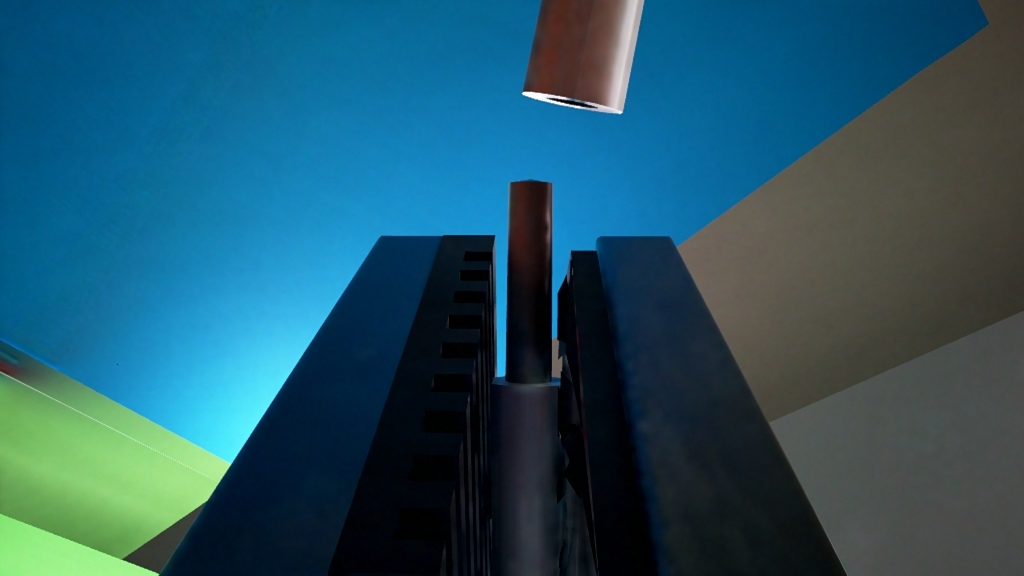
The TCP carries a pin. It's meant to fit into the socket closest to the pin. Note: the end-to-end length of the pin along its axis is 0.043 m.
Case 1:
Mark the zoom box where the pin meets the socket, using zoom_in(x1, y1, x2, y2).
zoom_in(260, 16, 820, 576)
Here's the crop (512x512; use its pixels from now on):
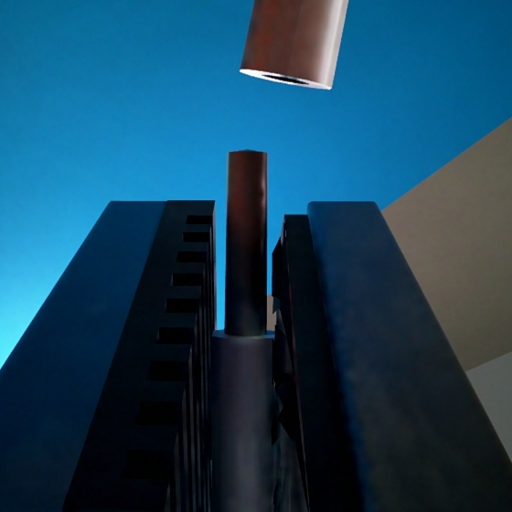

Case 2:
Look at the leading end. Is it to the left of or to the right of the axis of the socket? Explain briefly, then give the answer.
Leading end at (247, 149), socket at (285, 77)
Gap along the axis ≈ 5.0 mm
Pushed straight in, it lands at (262, 87)
Its miss has a component of 20.2 px to the left
Scale that way ≈ 13.52 px/mm
Offset = 20.2 / 13.52 = 1.5 mm
Answer: Left

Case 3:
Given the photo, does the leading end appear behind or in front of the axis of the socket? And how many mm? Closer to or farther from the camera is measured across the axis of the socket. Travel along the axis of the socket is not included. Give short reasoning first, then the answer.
Leading end at (247, 149), socket at (285, 77)
Gap along the axis ≈ 5.0 mm
Pushed straight in, it lands at (262, 87)
Its miss has a component of 14.4 px away from the viewer
Scale that way ≈ 1.56 px/mm
Offset = 14.4 / 1.56 = 9.2 mm
Answer: Behind, 9.2 mm

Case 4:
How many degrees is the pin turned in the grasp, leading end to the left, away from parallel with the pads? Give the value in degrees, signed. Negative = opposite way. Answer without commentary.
0

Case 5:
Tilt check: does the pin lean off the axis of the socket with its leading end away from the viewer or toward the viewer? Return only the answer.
Away

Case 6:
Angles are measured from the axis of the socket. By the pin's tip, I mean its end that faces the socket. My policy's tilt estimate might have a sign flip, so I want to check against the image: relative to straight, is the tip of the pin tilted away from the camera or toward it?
The tip is tilted away from the camera.
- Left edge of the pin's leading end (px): (227, 148)
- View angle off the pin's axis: 85 deg
